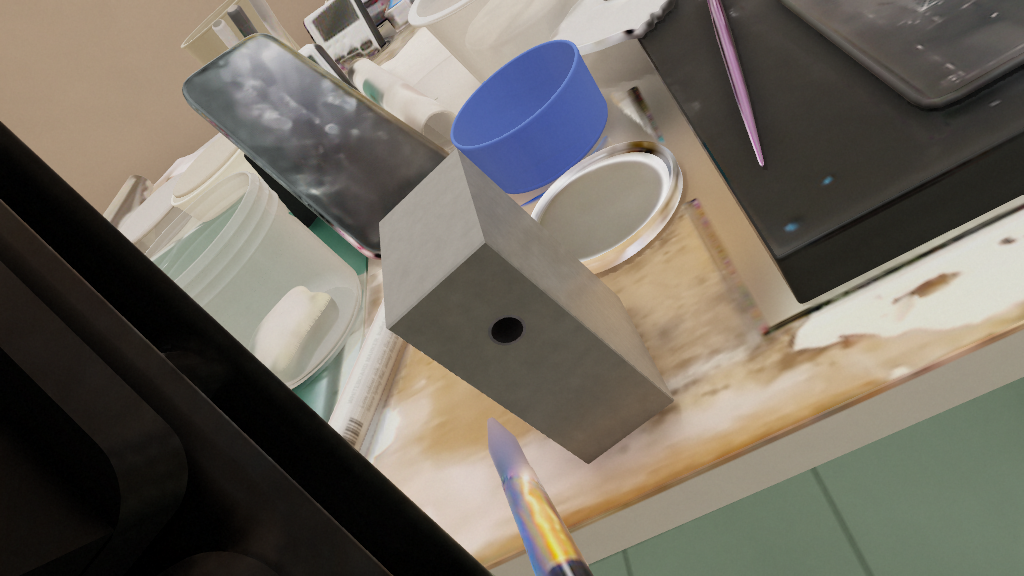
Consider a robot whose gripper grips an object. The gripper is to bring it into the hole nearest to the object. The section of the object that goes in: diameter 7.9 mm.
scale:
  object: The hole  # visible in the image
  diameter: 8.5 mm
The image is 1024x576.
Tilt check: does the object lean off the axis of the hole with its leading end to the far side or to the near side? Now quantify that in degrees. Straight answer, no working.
far side, 11°

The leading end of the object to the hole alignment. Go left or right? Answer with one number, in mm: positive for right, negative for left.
9.4

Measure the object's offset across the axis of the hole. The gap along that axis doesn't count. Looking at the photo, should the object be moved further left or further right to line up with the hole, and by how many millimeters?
Further right, 9.4 mm

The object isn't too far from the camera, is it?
Yes, it is.

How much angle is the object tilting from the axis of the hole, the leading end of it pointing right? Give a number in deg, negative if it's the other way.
-8
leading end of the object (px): (491, 421)
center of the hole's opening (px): (507, 330)
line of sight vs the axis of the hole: 39°

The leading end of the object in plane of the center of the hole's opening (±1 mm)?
no
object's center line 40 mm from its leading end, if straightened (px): (525, 574)
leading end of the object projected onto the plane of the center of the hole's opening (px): (474, 345)
